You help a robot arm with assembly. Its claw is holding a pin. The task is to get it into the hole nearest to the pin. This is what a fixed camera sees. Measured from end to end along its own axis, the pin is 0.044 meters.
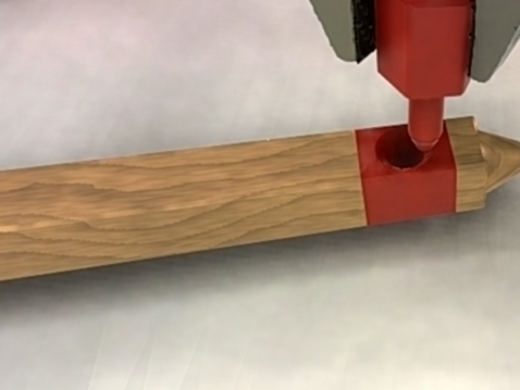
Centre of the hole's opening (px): (404, 147)

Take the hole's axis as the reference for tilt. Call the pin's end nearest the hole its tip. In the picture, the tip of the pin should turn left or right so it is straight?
right

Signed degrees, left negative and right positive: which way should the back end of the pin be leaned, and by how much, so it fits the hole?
-3°

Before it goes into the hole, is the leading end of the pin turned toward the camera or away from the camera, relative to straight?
away

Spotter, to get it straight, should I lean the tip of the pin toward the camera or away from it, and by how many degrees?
Toward the camera, 2°
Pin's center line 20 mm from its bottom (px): (427, 77)

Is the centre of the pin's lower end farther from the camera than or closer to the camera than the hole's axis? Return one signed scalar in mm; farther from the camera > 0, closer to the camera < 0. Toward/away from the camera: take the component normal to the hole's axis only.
-3.0

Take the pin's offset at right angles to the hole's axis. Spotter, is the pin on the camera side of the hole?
Yes
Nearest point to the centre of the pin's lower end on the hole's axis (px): (403, 137)
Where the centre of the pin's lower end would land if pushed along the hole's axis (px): (424, 156)
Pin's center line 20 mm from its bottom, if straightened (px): (422, 74)
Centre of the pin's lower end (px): (424, 146)
